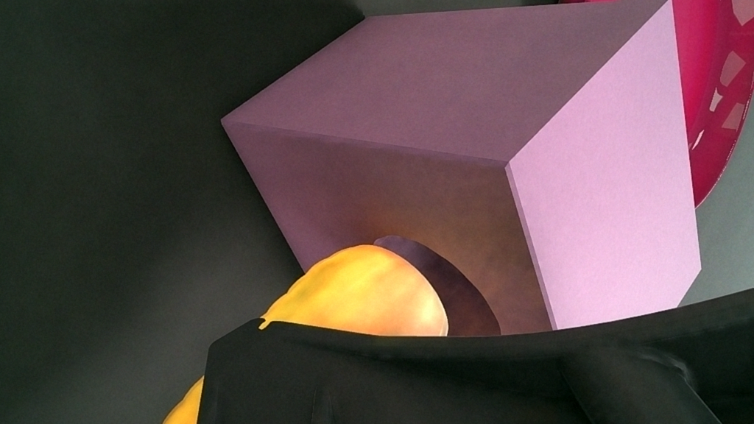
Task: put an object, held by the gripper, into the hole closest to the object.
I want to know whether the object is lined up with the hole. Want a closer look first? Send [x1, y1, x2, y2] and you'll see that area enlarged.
[240, 20, 590, 370]
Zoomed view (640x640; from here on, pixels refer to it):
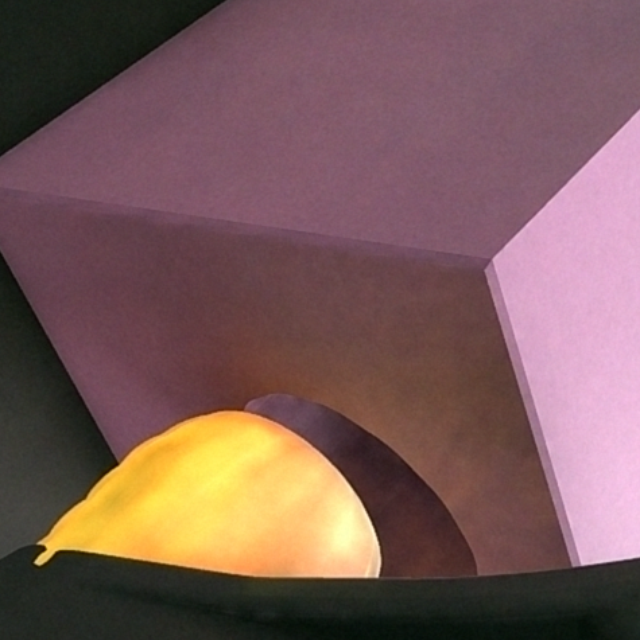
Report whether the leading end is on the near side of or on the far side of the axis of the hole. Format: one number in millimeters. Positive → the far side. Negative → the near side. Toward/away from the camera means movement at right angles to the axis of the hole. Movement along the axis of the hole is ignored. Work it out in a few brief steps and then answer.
Leading end at (323, 462), hole at (352, 510)
Gap along the axis ≈ 2.0 mm
Pushed straight in, it lands at (333, 452)
Its miss has a component of 29.7 px to the near side
Scale that way ≈ 3.63 px/mm
Offset = 29.7 / 3.63 = 8.2 mm
Answer: -8.2
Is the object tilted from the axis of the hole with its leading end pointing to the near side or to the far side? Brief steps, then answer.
If it were straight, the object would be seen about 64° from end-on
It's seen about 76° from end-on
Its rear end leans 76 - 64 = 12° to the far side, so its leading end points to the near side
Answer: near side
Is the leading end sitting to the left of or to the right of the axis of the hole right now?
left
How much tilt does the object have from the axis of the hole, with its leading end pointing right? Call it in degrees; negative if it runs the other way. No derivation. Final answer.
1
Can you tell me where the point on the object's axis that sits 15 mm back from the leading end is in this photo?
(235, 552)
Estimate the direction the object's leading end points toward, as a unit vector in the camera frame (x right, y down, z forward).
[0.69, -0.67, 0.26]
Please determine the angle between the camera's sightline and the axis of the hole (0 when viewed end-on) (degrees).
64°
